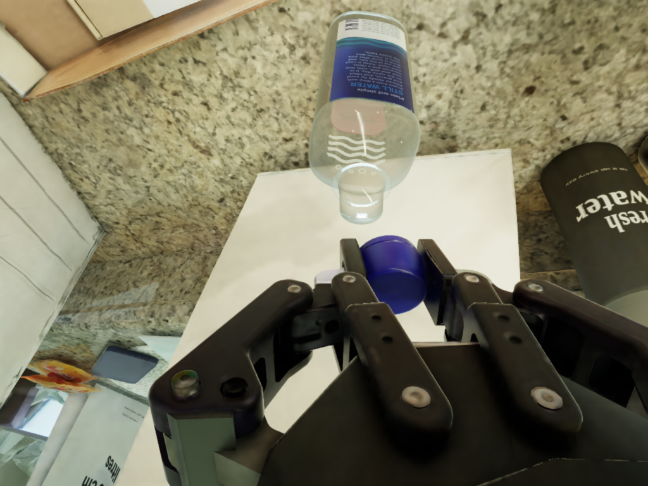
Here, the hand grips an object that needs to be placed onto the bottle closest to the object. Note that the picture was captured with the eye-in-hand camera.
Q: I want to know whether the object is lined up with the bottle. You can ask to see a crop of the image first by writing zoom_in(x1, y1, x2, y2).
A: zoom_in(270, 110, 480, 320)
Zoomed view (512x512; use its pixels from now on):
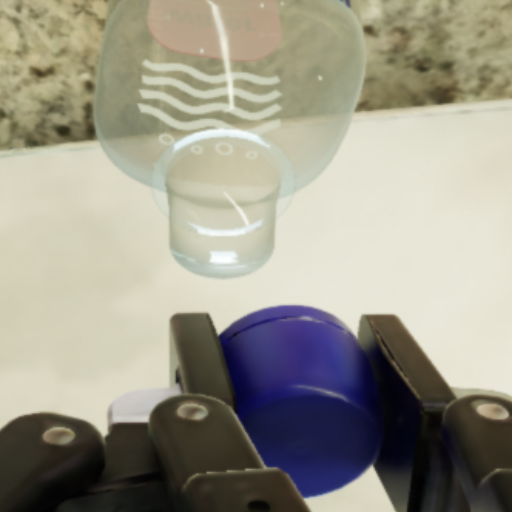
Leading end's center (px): [281, 362]
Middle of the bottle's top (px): [221, 245]
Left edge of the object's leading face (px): [203, 368]
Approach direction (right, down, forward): [0.07, -0.79, 0.61]
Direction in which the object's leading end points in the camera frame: [-0.02, -0.64, 0.77]
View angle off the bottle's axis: 47°
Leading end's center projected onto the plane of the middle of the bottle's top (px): [277, 215]
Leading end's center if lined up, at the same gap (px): [218, 389]
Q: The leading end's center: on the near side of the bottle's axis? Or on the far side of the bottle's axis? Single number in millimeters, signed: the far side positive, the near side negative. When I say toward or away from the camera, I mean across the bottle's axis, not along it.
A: -8.9
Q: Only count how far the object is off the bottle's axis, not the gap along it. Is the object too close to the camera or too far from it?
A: Too close
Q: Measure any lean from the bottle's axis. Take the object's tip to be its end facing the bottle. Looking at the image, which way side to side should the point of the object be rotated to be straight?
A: Right
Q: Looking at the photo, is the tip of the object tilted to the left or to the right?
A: To the left.
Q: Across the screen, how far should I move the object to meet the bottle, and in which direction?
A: 11.8 mm to the left
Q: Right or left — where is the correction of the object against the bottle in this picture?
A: Left
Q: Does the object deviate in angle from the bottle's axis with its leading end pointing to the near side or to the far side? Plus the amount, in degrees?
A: 12° to the far side
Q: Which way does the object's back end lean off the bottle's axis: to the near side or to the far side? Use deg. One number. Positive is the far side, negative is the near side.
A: -12
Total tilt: 14°
